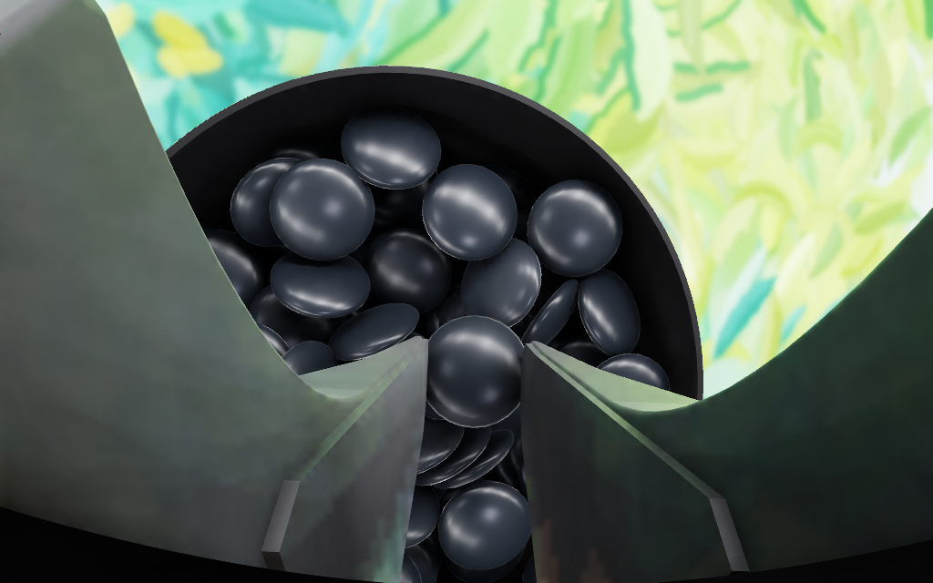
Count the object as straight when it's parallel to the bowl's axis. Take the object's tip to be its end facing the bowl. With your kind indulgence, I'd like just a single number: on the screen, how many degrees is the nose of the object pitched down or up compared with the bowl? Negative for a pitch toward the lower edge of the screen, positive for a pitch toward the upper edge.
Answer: -6°

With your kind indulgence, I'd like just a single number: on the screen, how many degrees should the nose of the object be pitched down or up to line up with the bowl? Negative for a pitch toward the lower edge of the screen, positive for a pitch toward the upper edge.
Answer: +6°

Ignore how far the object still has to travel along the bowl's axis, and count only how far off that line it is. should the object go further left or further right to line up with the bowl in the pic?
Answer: further left

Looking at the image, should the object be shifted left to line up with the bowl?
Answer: Yes

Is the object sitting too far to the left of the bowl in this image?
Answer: No

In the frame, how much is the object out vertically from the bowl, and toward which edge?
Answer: 3.7 mm, toward the top edge

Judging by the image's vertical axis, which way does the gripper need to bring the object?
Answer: Down

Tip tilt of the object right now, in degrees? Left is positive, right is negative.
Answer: -9°

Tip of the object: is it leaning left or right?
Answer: Right.
